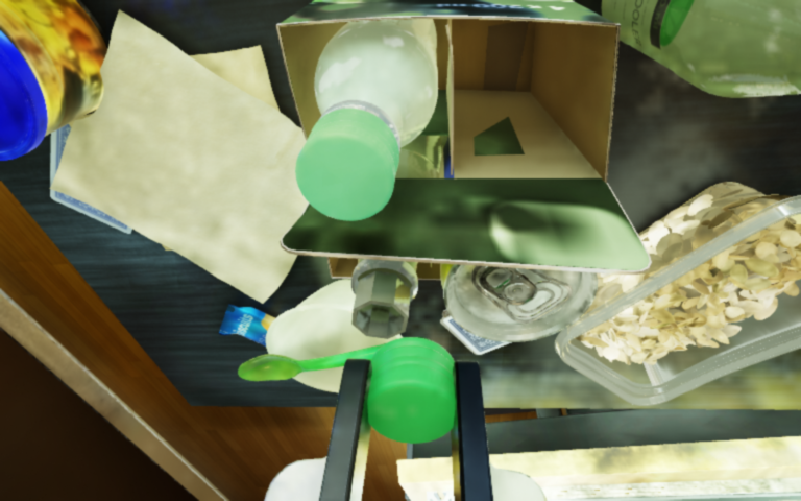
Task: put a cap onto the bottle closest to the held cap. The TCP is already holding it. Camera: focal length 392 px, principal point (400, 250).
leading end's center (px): (412, 365)
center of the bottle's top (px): (379, 320)
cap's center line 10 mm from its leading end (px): (411, 391)
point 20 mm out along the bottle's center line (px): (372, 370)
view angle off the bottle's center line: 50°
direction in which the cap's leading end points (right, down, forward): [0.06, -0.50, 0.86]
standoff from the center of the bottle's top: 18.6 mm
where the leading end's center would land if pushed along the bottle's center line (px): (415, 318)
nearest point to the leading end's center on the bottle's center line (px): (373, 366)
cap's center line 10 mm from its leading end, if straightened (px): (411, 395)
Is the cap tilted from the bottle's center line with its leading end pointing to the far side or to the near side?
far side
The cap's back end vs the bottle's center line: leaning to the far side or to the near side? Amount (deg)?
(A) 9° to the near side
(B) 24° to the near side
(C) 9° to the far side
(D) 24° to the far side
A
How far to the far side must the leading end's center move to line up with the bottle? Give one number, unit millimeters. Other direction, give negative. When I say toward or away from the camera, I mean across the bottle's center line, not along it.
2.8
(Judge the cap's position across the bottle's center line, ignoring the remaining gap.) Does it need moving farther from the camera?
Yes.
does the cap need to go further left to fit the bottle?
yes
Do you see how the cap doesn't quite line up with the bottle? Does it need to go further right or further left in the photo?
It needs to go further left.
